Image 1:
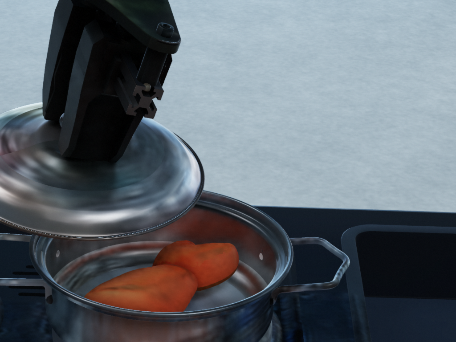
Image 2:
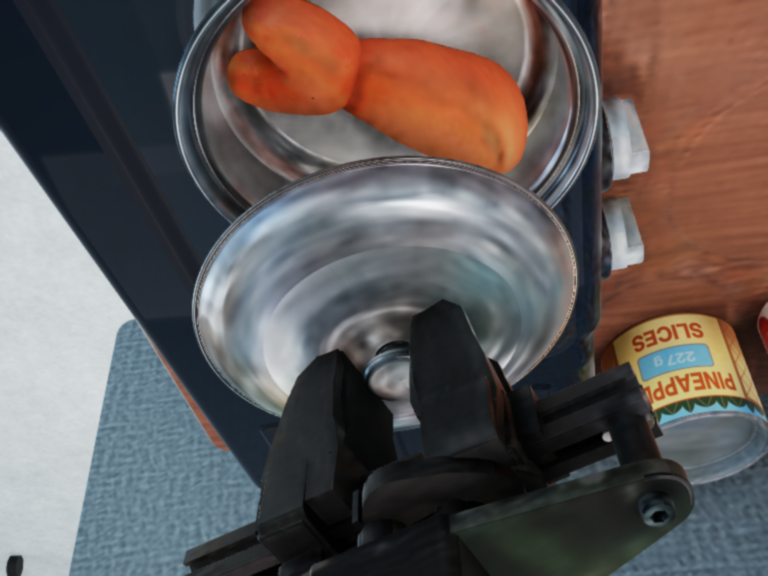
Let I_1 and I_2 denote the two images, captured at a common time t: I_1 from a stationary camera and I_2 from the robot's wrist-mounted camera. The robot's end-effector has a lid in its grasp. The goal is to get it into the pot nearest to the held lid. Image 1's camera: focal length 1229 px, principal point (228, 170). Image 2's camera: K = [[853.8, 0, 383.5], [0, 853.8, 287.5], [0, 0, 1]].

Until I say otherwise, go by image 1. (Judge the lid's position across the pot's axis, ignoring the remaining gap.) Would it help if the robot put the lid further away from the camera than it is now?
No
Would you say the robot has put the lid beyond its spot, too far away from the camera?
Yes
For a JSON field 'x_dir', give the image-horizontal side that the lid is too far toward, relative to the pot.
left
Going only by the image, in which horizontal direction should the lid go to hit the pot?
Rightward
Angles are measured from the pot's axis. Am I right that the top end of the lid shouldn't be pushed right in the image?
Yes
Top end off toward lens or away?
toward
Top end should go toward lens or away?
away
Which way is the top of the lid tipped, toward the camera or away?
toward
